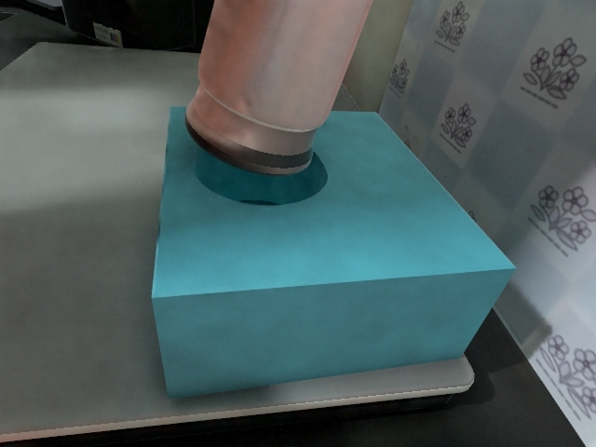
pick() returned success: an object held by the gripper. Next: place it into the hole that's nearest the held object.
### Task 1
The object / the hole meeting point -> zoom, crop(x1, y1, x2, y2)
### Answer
crop(50, 0, 370, 320)
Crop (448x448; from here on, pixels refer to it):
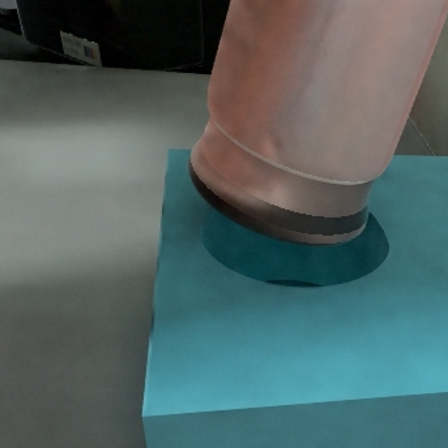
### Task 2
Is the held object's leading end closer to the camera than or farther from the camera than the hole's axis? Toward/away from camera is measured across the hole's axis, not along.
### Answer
Farther
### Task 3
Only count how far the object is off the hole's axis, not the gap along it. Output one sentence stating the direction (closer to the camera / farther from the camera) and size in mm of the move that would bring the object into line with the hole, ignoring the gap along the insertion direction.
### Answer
Move it 6 mm closer to the camera.
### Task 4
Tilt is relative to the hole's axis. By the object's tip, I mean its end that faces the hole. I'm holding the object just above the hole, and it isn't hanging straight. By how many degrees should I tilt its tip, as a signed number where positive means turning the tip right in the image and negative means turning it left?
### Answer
15°
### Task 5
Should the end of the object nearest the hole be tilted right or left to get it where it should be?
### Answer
right
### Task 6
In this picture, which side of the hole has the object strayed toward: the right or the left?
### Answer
It has strayed toward the left.
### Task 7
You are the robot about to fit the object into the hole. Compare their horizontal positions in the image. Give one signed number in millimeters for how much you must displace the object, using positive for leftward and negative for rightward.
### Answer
-5 mm
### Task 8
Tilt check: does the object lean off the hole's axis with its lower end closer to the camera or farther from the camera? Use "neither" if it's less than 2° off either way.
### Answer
neither
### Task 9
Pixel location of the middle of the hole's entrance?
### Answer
(296, 230)
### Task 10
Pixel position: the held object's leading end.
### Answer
(279, 194)
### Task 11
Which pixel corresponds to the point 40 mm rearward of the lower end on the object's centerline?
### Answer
(332, 33)
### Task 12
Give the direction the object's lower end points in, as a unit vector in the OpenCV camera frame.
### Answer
[-0.36, 0.75, 0.55]
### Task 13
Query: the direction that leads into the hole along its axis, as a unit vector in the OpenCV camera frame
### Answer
[-0.11, 0.79, 0.61]
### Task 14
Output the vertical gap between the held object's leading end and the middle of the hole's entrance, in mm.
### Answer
7 mm
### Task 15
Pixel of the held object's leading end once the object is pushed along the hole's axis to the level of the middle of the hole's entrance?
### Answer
(278, 217)
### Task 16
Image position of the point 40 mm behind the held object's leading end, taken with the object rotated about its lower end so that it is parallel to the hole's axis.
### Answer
(286, 21)
